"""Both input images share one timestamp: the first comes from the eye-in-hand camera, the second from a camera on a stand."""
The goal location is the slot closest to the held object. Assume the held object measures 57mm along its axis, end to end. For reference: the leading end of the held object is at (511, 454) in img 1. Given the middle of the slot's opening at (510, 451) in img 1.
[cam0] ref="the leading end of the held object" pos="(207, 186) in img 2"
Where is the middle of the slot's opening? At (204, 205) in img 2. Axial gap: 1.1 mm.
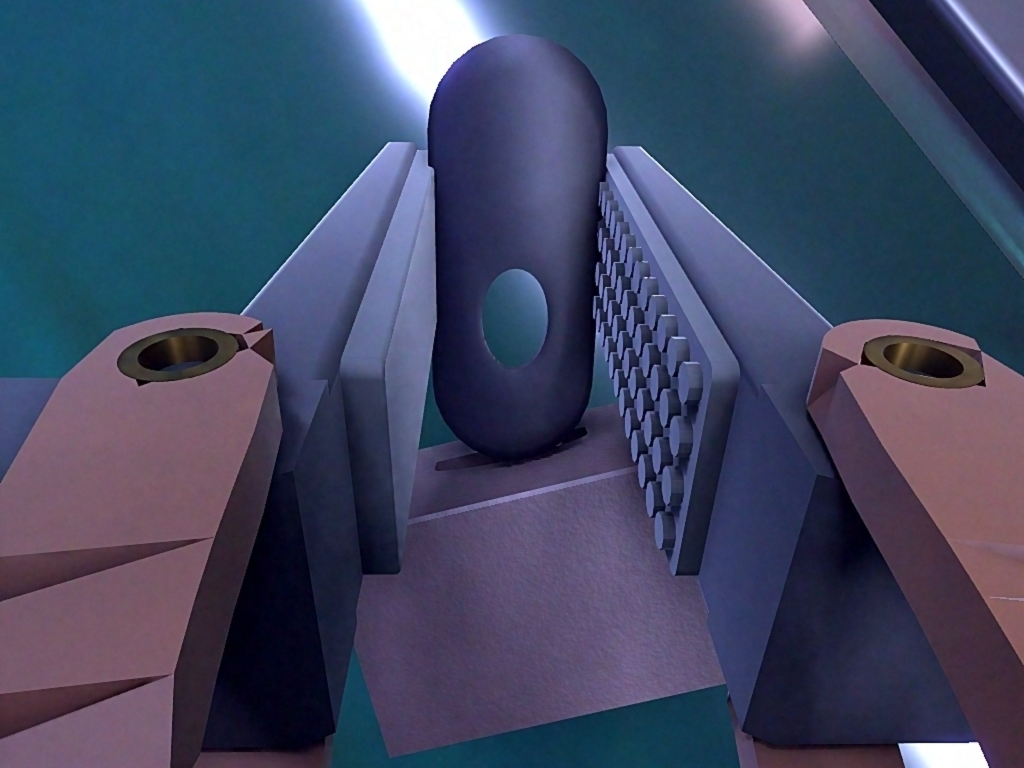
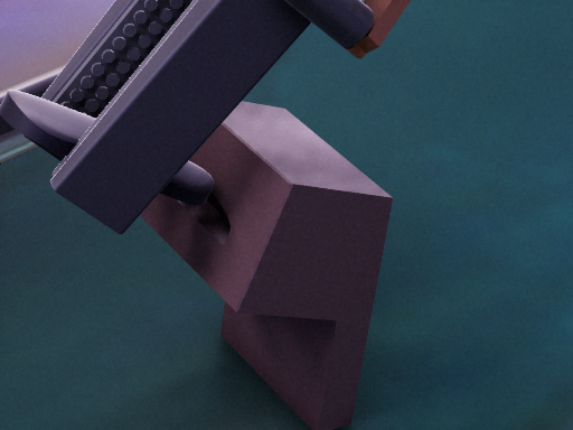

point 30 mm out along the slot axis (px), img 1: (462, 263)
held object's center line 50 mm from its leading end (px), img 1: (517, 95)
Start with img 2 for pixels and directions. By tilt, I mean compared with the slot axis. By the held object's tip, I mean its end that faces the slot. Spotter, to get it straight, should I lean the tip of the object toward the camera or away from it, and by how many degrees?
Away from the camera, 10°
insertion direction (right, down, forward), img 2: [0.75, 0.09, 0.66]
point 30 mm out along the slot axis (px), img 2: (105, 193)
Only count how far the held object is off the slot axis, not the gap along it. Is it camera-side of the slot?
Yes.
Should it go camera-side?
No.
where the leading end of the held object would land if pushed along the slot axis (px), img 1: (513, 461)
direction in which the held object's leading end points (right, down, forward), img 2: [0.80, 0.33, 0.50]
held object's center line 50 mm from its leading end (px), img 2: (31, 114)
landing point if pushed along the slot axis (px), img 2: (211, 186)
